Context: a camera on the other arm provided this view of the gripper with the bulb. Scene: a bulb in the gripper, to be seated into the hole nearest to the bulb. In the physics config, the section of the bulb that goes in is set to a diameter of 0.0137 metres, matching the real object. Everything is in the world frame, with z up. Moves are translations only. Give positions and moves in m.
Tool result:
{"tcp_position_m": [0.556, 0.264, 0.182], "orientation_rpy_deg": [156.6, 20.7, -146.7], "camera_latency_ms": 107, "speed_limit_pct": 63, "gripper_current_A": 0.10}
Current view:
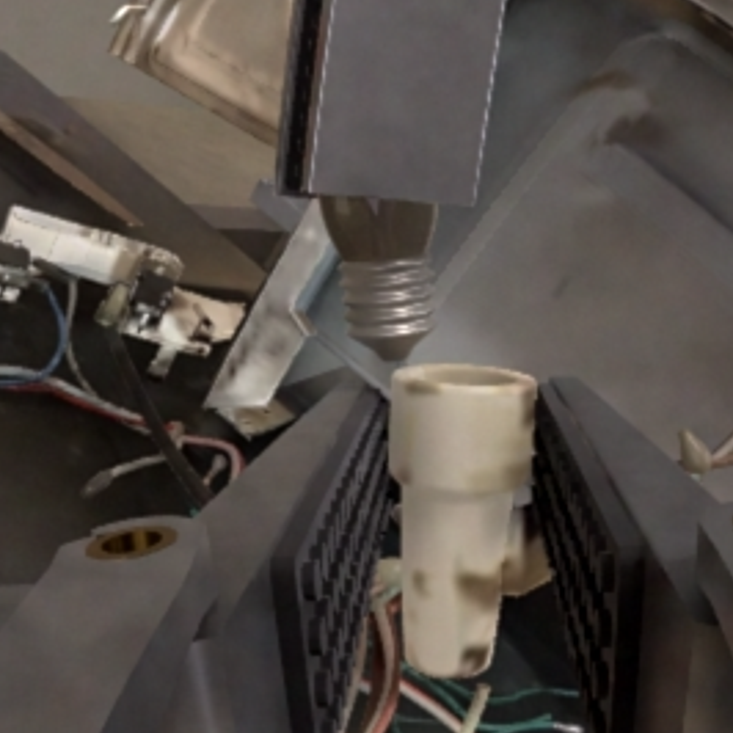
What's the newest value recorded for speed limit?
63%

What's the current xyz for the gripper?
[0.556, 0.264, 0.182]
